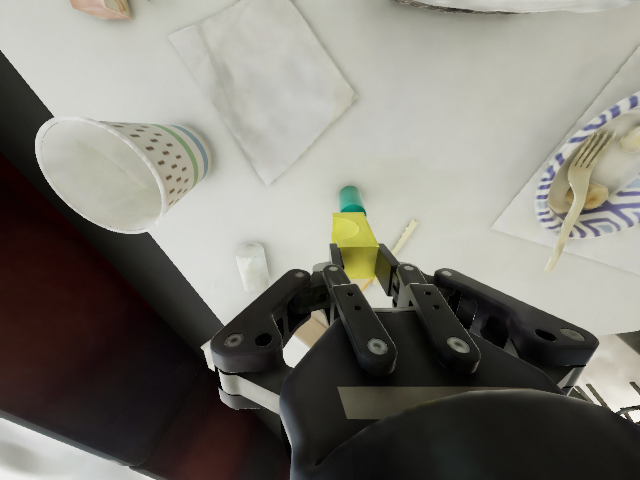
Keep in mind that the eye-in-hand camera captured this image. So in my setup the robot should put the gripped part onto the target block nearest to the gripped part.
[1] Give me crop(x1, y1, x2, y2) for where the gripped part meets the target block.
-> crop(300, 180, 420, 300)
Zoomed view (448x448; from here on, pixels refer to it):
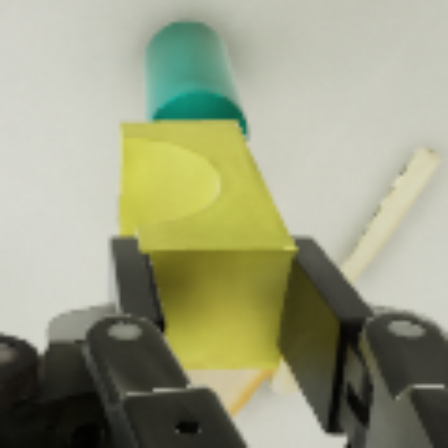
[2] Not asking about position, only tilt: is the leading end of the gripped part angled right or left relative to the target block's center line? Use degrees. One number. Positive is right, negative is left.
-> -4
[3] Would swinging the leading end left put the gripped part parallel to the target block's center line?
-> No
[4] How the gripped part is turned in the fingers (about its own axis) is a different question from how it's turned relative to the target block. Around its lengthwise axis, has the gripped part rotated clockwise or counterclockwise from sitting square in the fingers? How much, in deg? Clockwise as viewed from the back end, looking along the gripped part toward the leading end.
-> 1° counterclockwise
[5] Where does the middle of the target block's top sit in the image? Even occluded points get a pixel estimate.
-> (197,139)
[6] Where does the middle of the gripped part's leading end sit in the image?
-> (174,172)
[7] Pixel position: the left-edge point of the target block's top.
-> (146,147)
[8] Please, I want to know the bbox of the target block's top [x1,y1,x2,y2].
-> [146, 91, 249, 183]
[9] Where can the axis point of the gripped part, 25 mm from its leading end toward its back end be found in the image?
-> (188,221)
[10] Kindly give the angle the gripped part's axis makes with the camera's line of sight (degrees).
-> 28
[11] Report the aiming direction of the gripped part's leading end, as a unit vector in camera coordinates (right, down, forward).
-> [-0.02, -0.51, 0.86]
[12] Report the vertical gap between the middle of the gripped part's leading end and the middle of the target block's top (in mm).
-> 19
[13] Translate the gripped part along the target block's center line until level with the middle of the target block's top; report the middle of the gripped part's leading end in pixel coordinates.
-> (170,139)
